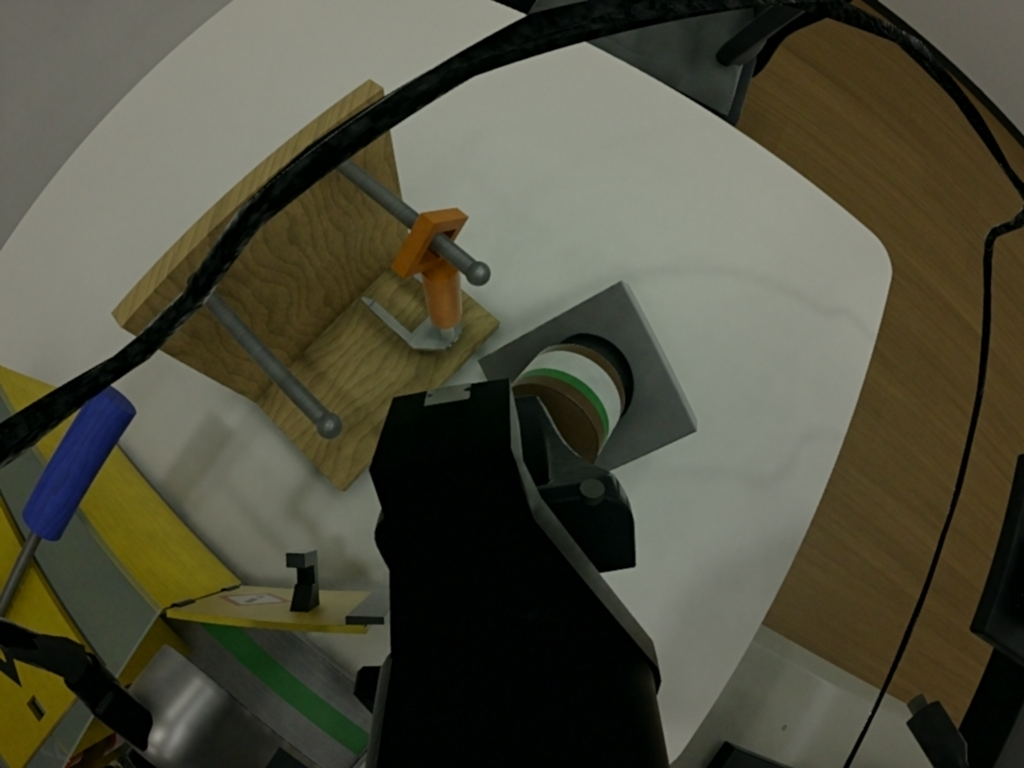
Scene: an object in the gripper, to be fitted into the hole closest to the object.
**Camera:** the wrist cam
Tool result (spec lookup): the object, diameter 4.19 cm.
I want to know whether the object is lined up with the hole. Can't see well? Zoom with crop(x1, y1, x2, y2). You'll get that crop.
crop(480, 290, 650, 460)
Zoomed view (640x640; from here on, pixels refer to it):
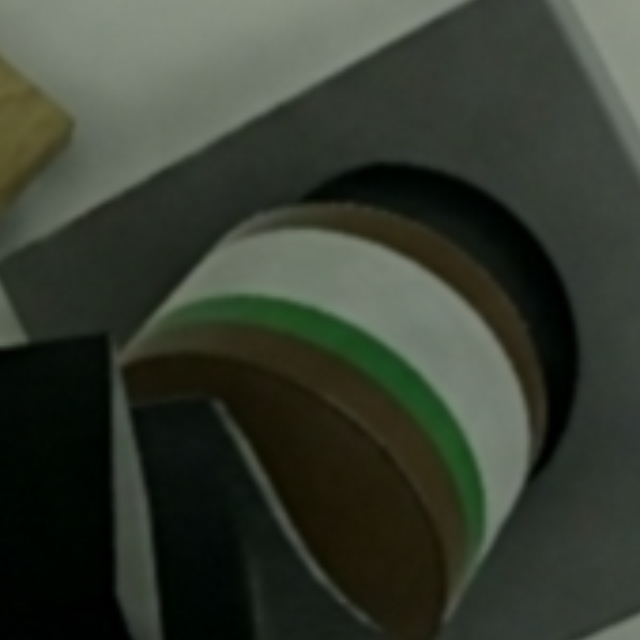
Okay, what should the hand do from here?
Swing the object's rear end 10° right and 25° toward the top of the picture, pivoting on its leading end. Then push it straight in.
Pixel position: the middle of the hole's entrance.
(386, 356)
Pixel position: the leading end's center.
(368, 366)
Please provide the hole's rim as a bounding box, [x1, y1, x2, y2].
[201, 162, 579, 546]
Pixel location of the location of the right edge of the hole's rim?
(579, 365)
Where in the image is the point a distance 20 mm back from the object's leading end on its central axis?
(295, 468)
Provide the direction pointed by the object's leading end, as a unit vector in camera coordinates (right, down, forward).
[0.46, -0.52, 0.72]
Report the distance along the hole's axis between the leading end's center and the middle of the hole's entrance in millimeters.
Can't tell exactly when looking along the axis: about 1 to 25 mm. A look from the side would settle it.
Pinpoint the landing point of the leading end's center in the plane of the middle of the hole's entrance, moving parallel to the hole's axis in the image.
(389, 354)
